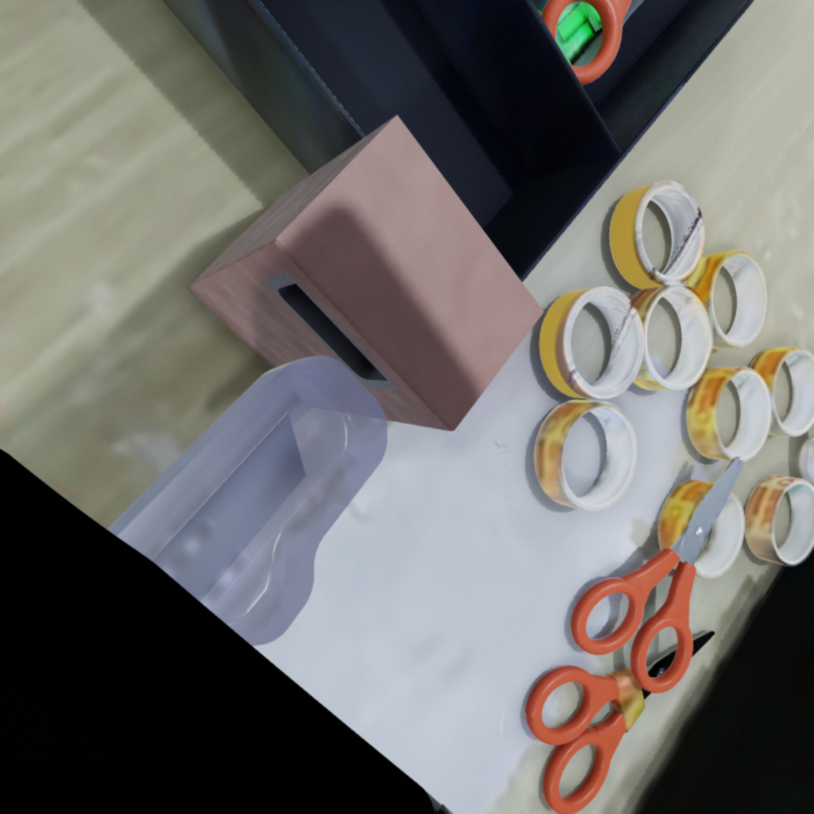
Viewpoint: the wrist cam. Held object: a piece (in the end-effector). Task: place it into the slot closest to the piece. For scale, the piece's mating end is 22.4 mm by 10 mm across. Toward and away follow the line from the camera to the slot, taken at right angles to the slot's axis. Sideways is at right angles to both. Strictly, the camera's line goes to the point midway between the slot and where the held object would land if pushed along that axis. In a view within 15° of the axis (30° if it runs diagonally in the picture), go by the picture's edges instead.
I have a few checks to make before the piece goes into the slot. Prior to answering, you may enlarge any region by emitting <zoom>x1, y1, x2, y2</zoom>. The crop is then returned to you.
<zoom>130, 100, 630, 600</zoom>
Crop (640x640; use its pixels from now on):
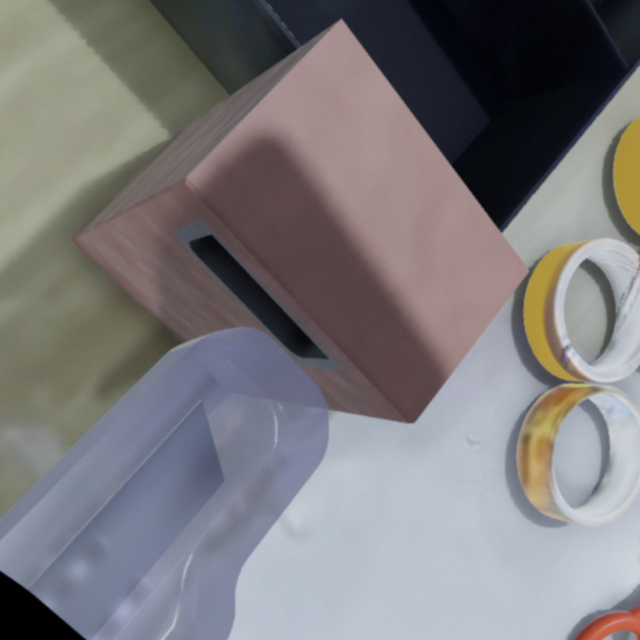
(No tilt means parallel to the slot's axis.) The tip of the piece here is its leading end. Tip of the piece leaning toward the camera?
No
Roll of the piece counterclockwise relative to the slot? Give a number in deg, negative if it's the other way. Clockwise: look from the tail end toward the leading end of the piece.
1.3
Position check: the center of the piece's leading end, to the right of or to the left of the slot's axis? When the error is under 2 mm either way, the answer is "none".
right
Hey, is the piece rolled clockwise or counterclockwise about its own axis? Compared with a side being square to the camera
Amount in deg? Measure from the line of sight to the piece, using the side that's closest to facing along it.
clockwise, 18.5 degrees
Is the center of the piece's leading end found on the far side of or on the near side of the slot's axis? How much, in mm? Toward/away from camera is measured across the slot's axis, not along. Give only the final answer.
near side, 4.6 mm
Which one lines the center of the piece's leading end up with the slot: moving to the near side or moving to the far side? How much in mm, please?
far side, 4.6 mm
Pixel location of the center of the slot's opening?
(257, 301)
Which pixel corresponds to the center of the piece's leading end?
(279, 369)
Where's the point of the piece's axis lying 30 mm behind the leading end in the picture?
(123, 549)
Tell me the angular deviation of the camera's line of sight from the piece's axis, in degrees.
62.1 degrees
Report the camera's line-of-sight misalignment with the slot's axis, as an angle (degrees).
72.6 degrees
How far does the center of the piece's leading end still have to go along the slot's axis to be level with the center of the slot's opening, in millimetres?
6.6 mm
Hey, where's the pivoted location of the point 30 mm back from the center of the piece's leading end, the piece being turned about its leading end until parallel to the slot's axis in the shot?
(122, 555)
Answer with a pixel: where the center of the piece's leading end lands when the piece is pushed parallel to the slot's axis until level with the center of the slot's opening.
(310, 333)
